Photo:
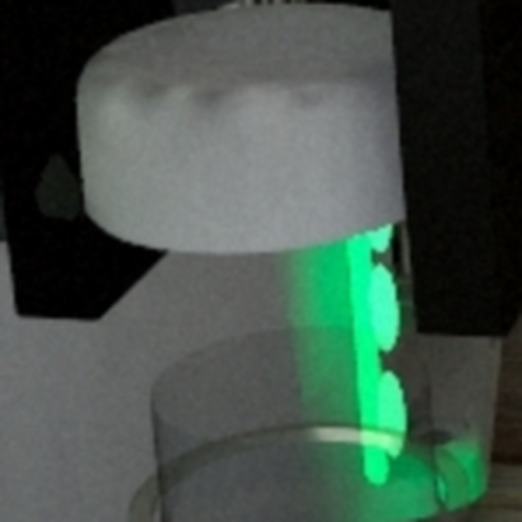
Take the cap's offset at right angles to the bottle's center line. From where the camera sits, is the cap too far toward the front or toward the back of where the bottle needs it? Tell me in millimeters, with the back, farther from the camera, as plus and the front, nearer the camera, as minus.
-1.9 mm

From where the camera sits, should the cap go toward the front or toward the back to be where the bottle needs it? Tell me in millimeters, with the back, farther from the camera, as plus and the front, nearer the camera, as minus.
+1.9 mm

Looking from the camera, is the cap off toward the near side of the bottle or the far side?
Near side
